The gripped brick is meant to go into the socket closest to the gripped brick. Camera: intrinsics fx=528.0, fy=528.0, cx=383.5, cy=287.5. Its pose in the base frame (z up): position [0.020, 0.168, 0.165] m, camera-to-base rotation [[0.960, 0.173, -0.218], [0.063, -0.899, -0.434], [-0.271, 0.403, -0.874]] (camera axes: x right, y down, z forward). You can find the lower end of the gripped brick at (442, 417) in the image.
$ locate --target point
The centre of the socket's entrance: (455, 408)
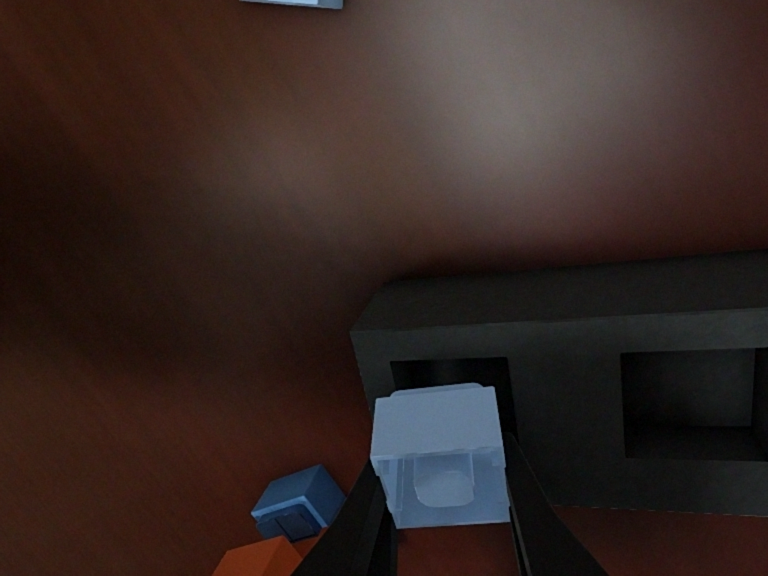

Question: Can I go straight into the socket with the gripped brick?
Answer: Not yet. Tilt the gripped brick's tail end 13.5 deg left and 8.8 deg towards the camera, pivoting on its leading end. Shift the gripped brick 3.0 mm right and 0.9 mm towards the camera. Then push it straight in.

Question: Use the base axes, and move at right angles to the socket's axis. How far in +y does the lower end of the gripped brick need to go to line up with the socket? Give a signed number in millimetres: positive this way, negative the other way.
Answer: 0.6

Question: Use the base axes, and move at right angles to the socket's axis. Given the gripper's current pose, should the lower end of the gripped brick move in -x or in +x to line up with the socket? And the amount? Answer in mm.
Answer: +x, 3.1 mm

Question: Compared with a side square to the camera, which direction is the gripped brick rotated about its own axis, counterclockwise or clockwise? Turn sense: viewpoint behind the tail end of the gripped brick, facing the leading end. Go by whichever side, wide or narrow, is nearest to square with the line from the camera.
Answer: counterclockwise

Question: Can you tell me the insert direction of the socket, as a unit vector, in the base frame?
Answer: [0.00, 0.00, -1.00]

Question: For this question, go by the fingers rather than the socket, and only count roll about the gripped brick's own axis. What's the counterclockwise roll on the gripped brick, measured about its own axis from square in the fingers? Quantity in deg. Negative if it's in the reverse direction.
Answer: 1.0

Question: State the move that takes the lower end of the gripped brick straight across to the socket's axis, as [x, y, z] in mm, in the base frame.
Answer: [3.1, 0.6, 0.0]
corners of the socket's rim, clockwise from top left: (389, 361), (507, 356), (520, 455), (410, 453)
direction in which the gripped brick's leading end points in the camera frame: [0.06, -0.58, 0.81]
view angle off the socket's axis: 37.7 deg
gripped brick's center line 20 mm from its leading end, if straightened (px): (428, 465)
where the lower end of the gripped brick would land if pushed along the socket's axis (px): (444, 407)
